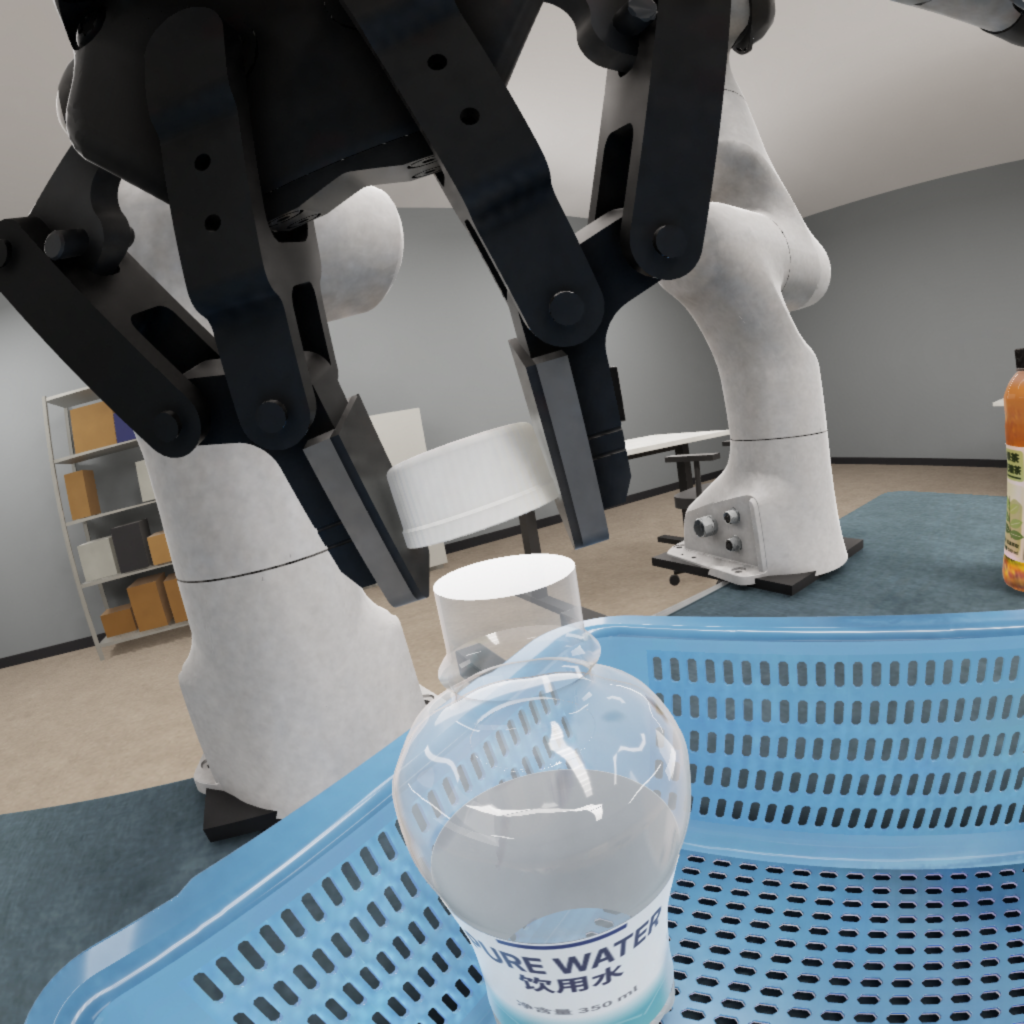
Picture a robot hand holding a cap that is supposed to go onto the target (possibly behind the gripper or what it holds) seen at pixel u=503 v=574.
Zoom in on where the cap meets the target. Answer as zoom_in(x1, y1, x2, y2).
zoom_in(360, 410, 670, 720)
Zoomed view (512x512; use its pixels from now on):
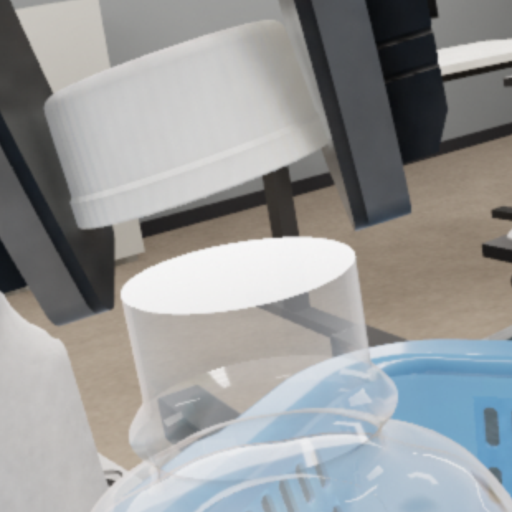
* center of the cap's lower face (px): (203, 182)
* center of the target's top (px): (237, 271)
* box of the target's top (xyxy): [120, 237, 354, 313]
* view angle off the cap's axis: 85°
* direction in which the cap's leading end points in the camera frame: [0.32, 0.94, 0.10]
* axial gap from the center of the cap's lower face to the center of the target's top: 8.2 mm
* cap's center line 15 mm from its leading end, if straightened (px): (181, 52)
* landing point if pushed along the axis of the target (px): (216, 250)
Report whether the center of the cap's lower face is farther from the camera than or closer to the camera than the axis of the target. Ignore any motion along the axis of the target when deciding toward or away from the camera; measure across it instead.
farther
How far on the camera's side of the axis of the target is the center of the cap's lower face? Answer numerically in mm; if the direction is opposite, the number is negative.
-10.4
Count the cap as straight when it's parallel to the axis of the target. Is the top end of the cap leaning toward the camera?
No
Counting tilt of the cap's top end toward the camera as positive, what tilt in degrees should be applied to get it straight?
4°
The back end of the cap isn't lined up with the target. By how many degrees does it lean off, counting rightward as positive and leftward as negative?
-9°
